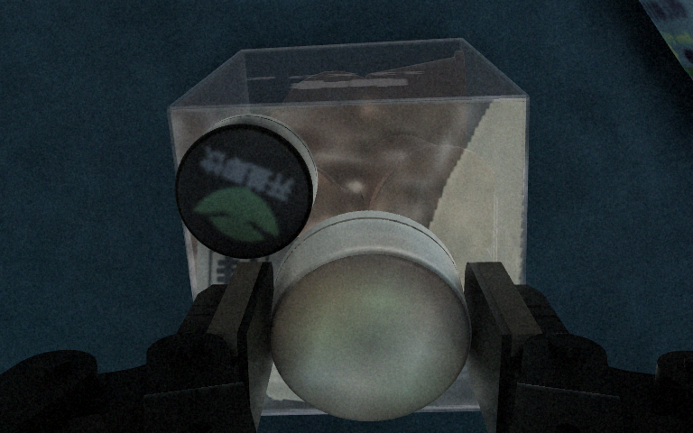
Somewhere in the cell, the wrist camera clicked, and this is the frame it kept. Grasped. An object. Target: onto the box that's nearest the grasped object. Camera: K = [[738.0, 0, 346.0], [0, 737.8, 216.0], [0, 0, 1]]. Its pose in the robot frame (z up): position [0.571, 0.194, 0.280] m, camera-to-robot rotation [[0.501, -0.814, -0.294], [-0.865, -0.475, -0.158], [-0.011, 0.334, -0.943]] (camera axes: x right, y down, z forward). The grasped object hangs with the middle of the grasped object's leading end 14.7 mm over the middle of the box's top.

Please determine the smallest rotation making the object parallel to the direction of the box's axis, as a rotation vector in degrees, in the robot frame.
[-3, 4, 0]
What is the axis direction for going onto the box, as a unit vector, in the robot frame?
[0.00, 0.00, -1.00]
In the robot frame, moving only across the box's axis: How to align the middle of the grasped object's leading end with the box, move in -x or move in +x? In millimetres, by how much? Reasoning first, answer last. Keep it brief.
Move right ≈ -2.2 mm, along [0.52, -0.85, 0.00]
Move away from the camera ≈ 0.6 mm, along [-0.85, -0.52, 0.00]
x: -2.2 × 0.52 + 0.6 × -0.85 = -1.7 mm
So: 1.7 mm -x
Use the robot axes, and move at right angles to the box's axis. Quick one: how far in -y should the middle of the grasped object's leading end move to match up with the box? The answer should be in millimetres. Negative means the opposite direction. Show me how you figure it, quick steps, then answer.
Move right ≈ -2.2 mm, along [0.52, -0.85, 0.00]
Move away from the camera ≈ 0.6 mm, along [-0.85, -0.52, 0.00]
y: -2.2 × -0.85 + 0.6 × -0.52 = 1.6 mm
So: -1.6
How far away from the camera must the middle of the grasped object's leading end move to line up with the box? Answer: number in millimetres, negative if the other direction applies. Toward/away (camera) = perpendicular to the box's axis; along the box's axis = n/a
0.6
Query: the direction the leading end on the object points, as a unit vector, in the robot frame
[0.07, 0.06, -1.00]
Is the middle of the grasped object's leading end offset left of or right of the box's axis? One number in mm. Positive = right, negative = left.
2.2
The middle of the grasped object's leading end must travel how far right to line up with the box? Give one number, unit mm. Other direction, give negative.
-2.2
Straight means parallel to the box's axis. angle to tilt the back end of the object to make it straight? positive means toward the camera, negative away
+5°
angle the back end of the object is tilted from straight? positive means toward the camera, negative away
-5°
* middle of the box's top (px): [357, 270]
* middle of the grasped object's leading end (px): [367, 294]
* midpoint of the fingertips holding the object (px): [369, 315]
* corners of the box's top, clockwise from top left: [164, 107], [532, 87], [524, 410], [209, 424]
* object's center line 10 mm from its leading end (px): [369, 319]
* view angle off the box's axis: 24°
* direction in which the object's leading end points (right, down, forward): [-0.01, -0.42, 0.91]
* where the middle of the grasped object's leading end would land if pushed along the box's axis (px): [366, 267]
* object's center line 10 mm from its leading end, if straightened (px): [368, 315]
